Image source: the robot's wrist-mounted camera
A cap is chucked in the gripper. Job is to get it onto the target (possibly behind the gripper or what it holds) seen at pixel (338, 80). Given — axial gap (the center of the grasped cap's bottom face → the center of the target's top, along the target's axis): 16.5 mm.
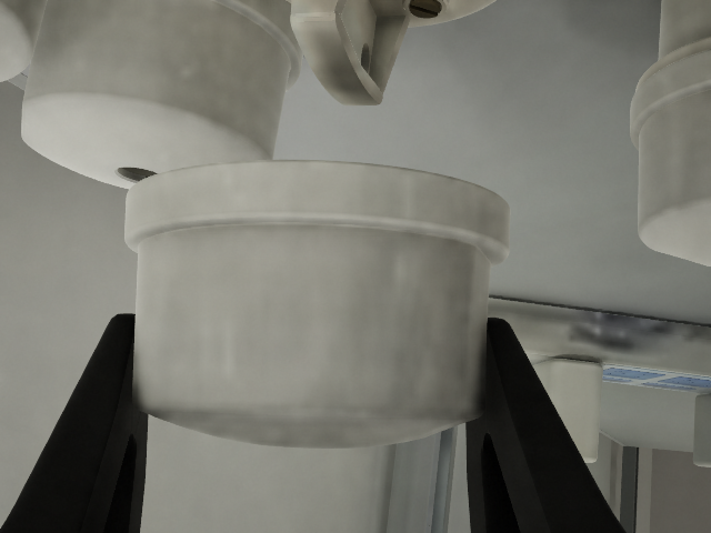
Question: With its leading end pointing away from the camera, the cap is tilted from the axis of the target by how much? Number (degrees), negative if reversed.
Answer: -5
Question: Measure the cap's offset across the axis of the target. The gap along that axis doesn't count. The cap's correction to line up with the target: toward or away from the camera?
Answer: Toward
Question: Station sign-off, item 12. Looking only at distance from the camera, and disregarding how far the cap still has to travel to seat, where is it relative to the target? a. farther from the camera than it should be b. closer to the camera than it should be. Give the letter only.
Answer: a
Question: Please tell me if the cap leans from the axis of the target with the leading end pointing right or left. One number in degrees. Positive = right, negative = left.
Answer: -6
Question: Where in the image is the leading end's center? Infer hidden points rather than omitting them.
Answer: x=320, y=210
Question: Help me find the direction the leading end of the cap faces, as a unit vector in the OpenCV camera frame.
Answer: [0.03, -0.99, 0.15]
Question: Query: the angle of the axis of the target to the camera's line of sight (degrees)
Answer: 64 degrees
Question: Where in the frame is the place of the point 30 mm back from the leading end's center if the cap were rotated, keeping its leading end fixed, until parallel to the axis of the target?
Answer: x=289, y=434
